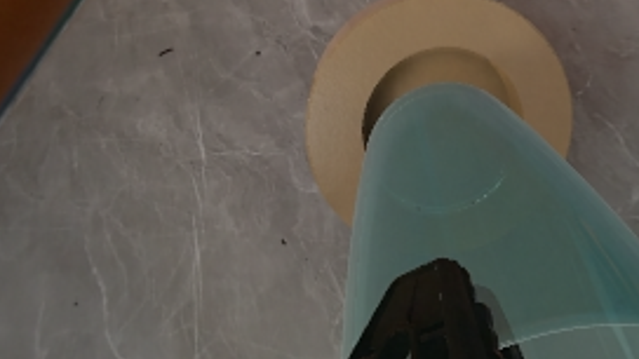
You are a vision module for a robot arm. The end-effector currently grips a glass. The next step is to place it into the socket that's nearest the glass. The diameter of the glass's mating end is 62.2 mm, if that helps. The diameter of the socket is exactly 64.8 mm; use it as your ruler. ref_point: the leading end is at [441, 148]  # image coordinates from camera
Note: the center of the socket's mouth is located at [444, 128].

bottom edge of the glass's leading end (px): [438, 209]
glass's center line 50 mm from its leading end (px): [473, 239]
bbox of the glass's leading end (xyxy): [367, 80, 513, 210]
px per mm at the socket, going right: 2.5
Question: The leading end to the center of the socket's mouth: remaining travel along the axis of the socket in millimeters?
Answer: Hard to tell from this far: roughly 0 to 15 mm. A closer look would help.
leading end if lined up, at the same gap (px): [449, 134]
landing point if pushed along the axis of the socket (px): [437, 141]
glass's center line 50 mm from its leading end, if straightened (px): [476, 205]
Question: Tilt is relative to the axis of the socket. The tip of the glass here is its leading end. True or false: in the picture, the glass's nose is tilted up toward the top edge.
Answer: True
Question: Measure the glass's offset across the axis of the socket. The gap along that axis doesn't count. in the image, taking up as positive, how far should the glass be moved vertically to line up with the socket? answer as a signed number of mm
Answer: +5.3 mm
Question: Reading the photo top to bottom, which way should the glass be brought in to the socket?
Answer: Toward the top
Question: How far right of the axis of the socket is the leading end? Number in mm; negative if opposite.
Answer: -2.8
